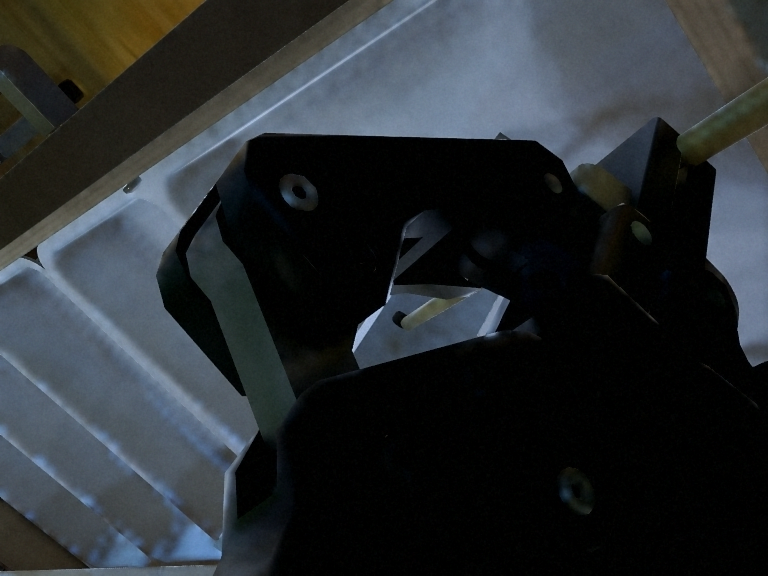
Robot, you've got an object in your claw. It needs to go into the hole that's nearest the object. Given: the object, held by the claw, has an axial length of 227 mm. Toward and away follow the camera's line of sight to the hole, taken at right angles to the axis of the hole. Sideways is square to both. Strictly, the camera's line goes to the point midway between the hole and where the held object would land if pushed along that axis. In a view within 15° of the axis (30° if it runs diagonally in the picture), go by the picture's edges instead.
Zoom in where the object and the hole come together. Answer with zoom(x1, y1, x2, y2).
zoom(370, 250, 470, 350)
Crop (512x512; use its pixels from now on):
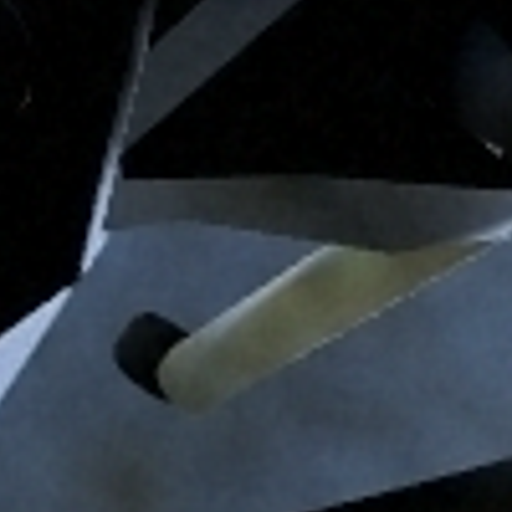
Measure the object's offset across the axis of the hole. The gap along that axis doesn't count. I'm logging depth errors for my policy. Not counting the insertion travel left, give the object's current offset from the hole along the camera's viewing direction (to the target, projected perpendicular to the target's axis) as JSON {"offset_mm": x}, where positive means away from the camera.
{"offset_mm": -3.3}
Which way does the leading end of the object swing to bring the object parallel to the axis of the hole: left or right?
Right
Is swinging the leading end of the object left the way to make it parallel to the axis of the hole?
No
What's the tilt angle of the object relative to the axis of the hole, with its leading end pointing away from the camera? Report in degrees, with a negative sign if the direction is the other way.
6
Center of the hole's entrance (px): [160, 357]
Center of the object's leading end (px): [190, 378]
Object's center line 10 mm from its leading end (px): [272, 327]
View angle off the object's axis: 34°
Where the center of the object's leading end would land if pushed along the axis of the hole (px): [159, 413]
